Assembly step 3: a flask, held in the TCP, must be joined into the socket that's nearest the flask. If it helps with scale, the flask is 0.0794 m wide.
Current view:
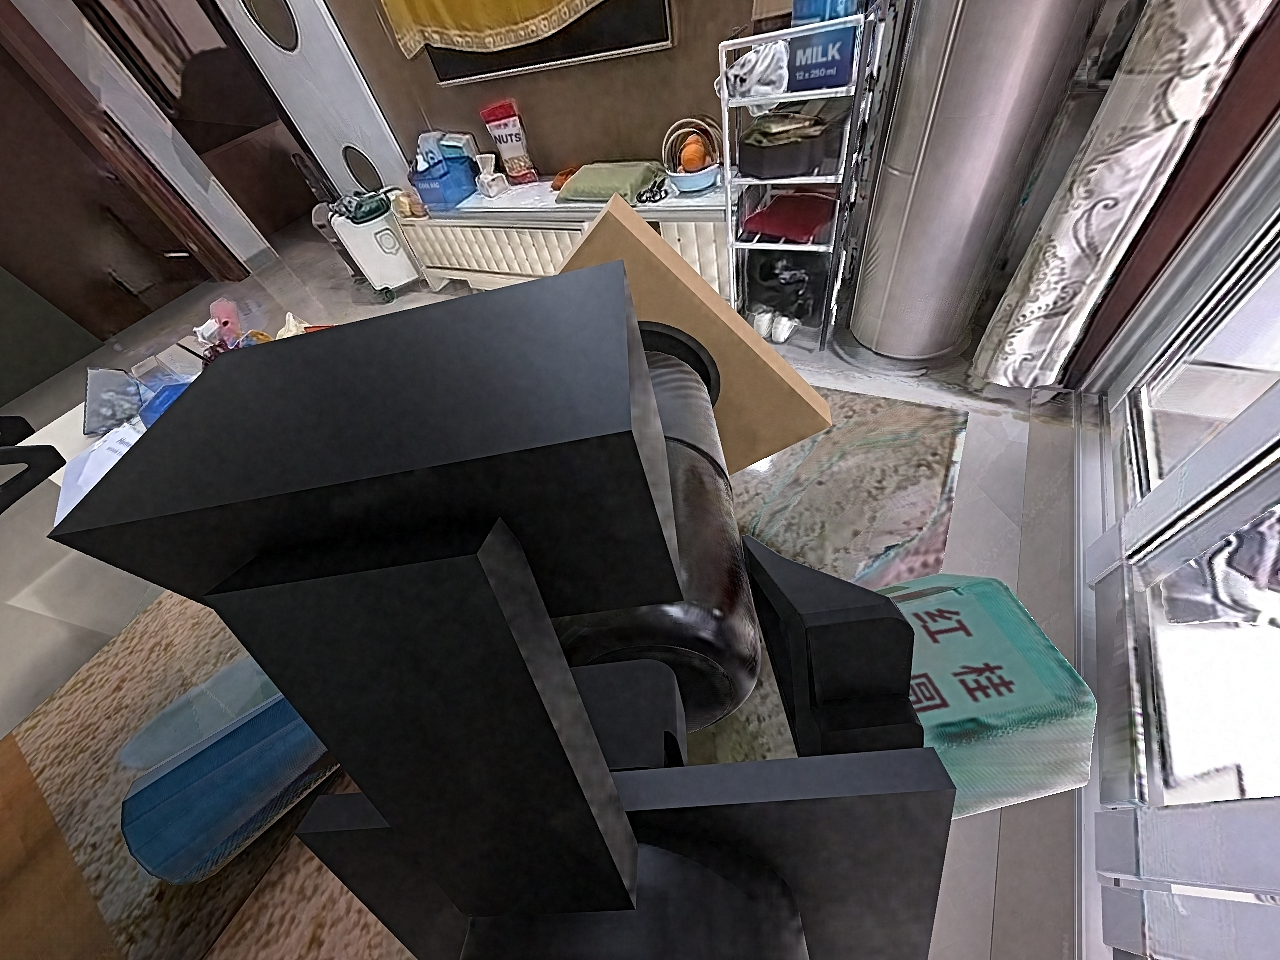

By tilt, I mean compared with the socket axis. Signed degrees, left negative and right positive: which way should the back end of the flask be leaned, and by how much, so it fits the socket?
-5°

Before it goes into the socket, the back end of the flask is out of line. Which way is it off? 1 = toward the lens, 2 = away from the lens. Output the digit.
1

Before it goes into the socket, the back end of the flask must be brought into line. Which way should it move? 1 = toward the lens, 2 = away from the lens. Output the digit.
2

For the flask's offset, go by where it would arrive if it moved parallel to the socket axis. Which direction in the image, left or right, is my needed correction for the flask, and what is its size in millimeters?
Left, 3.1 mm

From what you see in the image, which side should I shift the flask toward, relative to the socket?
The left

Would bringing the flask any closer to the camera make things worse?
Yes
